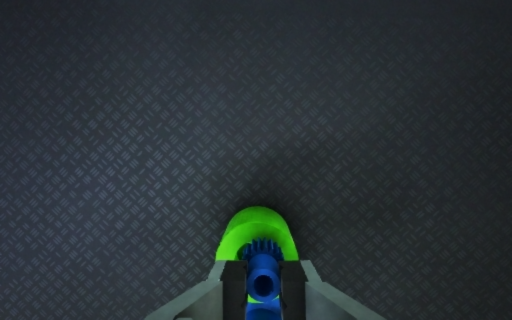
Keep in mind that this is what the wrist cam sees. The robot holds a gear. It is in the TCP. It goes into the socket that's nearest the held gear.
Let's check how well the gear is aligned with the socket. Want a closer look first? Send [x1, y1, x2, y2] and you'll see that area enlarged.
[210, 190, 330, 310]
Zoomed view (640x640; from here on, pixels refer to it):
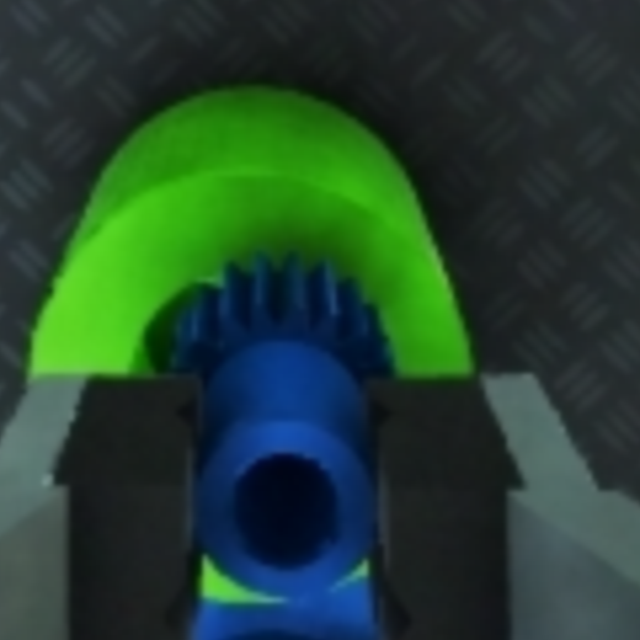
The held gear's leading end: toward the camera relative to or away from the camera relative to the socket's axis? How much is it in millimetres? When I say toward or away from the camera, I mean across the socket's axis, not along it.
toward, 7.8 mm
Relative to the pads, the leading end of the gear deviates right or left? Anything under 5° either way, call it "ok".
ok
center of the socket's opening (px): [249, 390]
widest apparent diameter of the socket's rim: 245 px
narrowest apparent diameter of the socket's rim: 236 px
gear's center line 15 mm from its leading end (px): [283, 462]
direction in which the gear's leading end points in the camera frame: [0.02, -0.03, 1.00]
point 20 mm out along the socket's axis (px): [244, 538]
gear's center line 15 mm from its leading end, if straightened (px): [283, 464]
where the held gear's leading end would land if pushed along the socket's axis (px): [280, 320]
